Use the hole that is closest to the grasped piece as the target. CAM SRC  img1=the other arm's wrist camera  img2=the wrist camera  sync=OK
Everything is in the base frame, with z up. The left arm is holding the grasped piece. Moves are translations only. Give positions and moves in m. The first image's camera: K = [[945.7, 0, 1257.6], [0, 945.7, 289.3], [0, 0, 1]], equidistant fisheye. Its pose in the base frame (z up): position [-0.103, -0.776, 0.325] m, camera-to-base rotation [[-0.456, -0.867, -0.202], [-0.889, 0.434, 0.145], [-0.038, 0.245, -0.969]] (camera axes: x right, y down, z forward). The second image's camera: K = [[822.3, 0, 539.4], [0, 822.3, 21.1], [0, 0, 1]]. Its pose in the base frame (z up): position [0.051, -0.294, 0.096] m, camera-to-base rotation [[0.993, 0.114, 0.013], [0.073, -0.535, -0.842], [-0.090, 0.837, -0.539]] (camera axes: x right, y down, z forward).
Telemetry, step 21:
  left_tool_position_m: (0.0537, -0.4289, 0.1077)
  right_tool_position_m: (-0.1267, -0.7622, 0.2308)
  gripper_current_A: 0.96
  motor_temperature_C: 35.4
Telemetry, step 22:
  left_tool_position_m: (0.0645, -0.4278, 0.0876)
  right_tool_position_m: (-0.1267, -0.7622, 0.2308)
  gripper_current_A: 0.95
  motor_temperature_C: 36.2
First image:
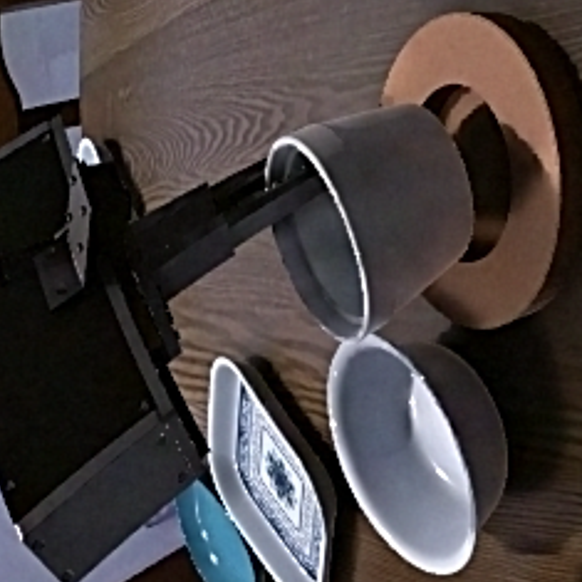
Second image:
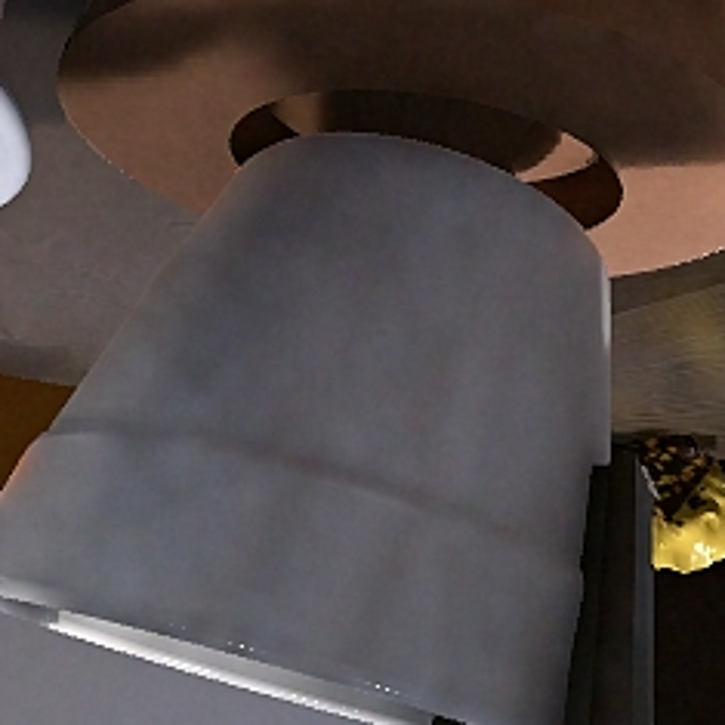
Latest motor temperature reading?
36.2 C
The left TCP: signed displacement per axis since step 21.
(0.0108, 0.0011, -0.0201)
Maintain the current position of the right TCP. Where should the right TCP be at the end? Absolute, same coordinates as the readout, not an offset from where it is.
(-0.1267, -0.7622, 0.2308)
